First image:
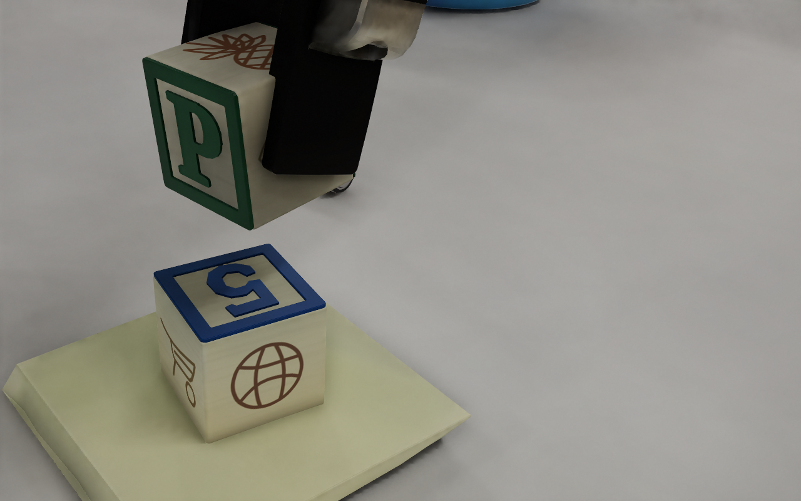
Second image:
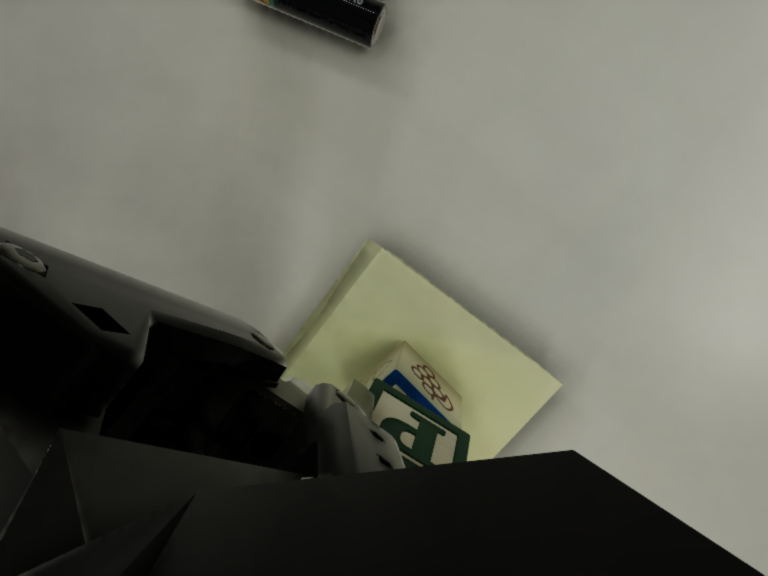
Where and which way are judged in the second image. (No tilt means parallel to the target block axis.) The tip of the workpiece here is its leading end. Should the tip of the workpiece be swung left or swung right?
It should be swung left.
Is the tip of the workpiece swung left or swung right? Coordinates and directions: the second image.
It's swung right.
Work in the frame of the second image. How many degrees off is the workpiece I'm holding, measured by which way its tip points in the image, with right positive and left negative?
4°
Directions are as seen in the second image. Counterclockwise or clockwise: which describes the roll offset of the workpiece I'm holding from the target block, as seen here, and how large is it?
Counterclockwise, 15°.
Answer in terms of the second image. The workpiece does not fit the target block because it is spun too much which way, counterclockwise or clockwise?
counterclockwise
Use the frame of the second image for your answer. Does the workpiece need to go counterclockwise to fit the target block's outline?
No
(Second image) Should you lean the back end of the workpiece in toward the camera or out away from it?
toward
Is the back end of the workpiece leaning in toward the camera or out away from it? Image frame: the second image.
away
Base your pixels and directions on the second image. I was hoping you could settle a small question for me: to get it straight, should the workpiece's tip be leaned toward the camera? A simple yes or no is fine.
No
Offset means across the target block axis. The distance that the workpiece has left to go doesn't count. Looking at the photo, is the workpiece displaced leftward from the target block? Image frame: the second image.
No
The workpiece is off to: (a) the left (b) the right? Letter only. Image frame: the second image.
b
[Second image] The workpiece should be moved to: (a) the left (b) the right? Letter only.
a
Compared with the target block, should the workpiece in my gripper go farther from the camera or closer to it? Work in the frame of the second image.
It should go farther from the camera.
